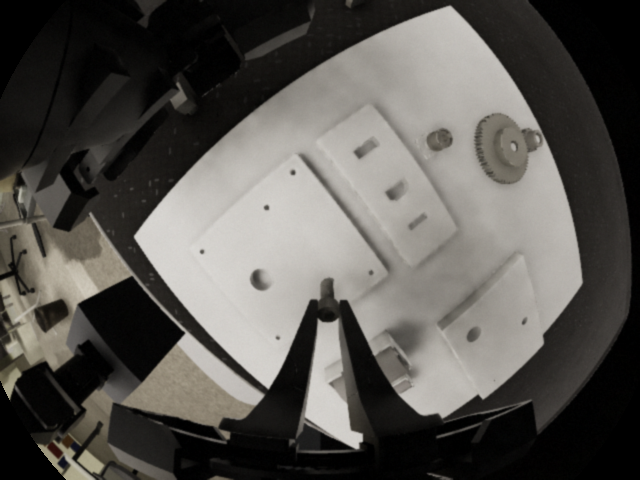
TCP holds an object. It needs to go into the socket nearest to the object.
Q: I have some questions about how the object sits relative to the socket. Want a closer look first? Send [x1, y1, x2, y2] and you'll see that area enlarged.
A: [270, 240, 370, 340]
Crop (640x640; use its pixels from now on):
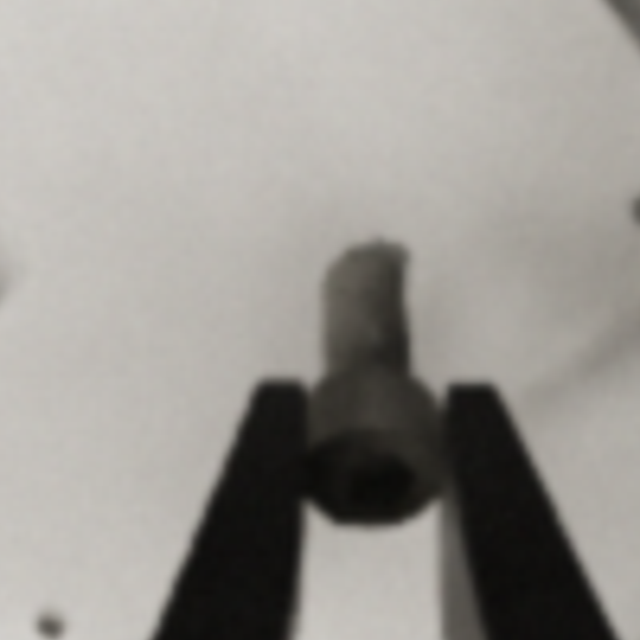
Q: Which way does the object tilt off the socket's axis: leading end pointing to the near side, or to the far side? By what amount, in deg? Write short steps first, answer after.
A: Leading end at (362, 281)
20 mm back along its center line: (369, 415)
If it were straight, that would be at (369, 361)
The difference has a component of 57.3 px to the far side
At about 10.16 px/mm, that's 57.3 / 10.16 = 5.6 mm
Its tail end leans asin(5.6 / 20) = 16° that way, so its leading end points to the near side
=> near side, 16°
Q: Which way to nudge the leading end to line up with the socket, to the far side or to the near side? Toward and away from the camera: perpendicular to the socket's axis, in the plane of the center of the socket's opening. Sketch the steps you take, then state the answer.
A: Leading end at (362, 281), socket at (376, 276)
Gap along the axis ≈ 20.1 mm
Pushed straight in, it lands at (357, 217)
Its miss has a component of 60.7 px to the near side
Scale that way ≈ 8.31 px/mm
Offset = 60.7 / 8.31 = 7.3 mm
=> far side
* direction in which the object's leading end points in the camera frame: [-0.01, -0.45, 0.89]
